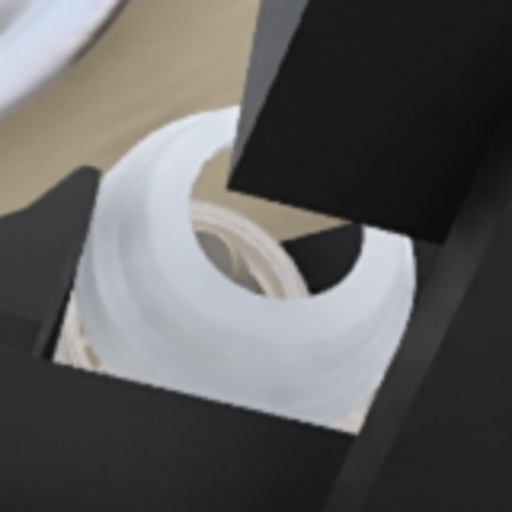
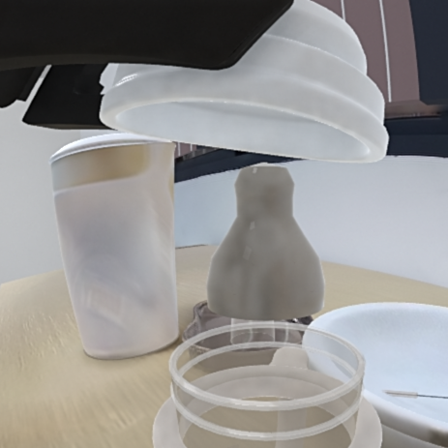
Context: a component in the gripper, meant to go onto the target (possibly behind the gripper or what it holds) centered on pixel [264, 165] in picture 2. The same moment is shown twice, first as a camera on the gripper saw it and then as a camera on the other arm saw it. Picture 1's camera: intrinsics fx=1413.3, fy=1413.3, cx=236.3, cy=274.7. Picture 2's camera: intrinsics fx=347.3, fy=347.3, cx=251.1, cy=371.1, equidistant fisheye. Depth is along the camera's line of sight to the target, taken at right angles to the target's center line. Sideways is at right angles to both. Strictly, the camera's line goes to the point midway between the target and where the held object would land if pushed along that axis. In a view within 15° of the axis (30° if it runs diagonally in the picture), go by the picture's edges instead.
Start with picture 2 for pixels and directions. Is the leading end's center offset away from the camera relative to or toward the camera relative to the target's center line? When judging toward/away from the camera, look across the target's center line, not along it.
Toward
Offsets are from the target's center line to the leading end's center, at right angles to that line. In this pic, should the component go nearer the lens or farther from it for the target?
Farther
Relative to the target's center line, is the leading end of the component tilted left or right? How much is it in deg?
Left, 9.7°
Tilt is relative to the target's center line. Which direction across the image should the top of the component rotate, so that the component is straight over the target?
Left
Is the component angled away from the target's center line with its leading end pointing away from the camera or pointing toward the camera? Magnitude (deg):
Away, 2.5°
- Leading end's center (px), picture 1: [241, 281]
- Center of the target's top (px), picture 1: [203, 259]
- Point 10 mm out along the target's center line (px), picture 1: [212, 242]
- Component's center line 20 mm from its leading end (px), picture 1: [273, 225]
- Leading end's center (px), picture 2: [242, 135]
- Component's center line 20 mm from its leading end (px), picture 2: [258, 43]
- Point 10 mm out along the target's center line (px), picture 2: [263, 119]
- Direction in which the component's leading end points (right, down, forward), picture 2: [-0.15, 0.86, 0.48]
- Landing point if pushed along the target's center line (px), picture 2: [243, 162]
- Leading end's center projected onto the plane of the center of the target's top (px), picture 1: [235, 289]
